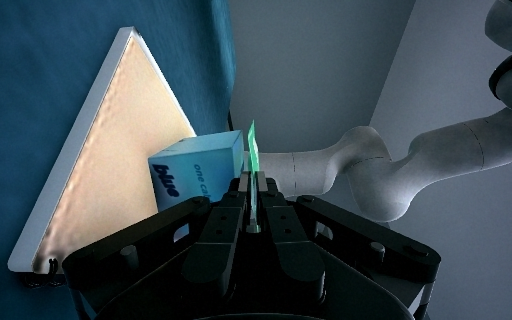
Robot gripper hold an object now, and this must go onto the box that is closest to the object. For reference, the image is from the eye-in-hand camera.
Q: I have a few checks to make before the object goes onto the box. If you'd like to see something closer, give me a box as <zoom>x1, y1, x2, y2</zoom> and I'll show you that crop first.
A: <zoom>110, 70, 330, 290</zoom>
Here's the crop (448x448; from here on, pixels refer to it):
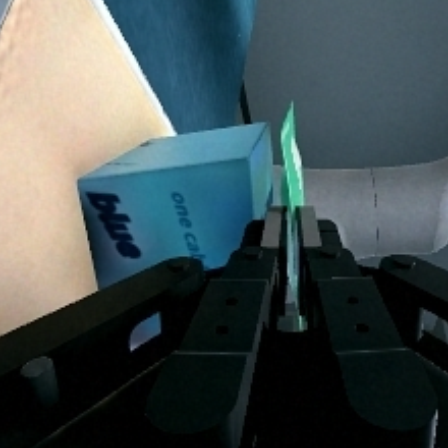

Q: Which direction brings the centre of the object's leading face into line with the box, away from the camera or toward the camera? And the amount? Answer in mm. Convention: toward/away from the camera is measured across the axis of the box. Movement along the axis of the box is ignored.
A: Unclear from this view: somewhere between 14 mm toward and 16 mm away. I'd look again from closer, or from another side.
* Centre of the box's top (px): (268, 214)
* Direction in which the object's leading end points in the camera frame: [-1.00, 0.06, 0.05]
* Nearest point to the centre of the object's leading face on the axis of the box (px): (283, 214)
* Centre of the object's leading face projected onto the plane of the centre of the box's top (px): (268, 215)
